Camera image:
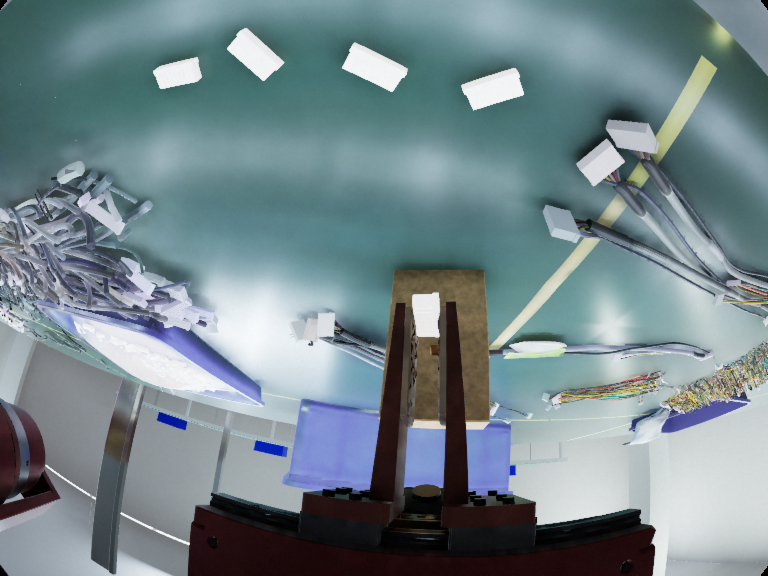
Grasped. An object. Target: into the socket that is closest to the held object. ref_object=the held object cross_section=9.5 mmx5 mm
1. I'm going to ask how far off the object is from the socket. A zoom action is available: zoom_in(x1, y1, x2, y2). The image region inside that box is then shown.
zoom_in(350, 250, 500, 400)
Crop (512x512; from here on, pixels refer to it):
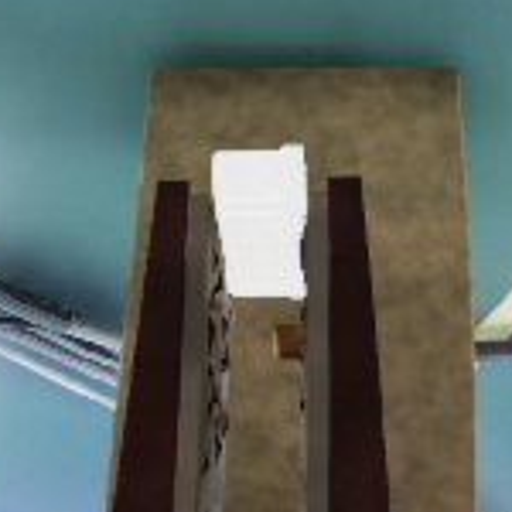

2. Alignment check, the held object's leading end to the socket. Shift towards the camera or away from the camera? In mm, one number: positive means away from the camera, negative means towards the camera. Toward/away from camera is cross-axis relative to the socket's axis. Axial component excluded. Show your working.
Leading end at (268, 282), socket at (308, 342)
Gap along the axis ≈ 40.7 mm
Pushed straight in, it lands at (279, 394)
Its miss has a component of 50.2 px towards the camera
Scale that way ≈ 6.19 px/mm
Offset = 50.2 / 6.19 = 8.1 mm
Answer: +8.1

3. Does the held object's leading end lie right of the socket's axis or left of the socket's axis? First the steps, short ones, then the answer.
Leading end at (268, 282), socket at (308, 342)
Gap along the axis ≈ 40.7 mm
Pushed straight in, it lands at (279, 394)
Its miss has a component of 31.1 px left
Scale that way ≈ 6.62 px/mm
Offset = 31.1 / 6.62 = 4.7 mm
Answer: left

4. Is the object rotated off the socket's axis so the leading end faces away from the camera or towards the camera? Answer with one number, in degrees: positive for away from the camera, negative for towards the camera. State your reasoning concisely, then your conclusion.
If it were straight, the object would be seen about 24° from end-on
It's seen about 37° from end-on
Its rear end leans 37 - 24 = 13° away from the camera, so its leading end points towards the camera
Answer: -13

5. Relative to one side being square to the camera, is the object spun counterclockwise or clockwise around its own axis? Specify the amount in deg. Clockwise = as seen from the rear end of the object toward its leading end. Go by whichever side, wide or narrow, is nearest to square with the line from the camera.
clockwise, 4°

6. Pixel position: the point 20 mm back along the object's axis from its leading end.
(258, 166)

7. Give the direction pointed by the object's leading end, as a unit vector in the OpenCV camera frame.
[0.16, 0.70, 0.70]
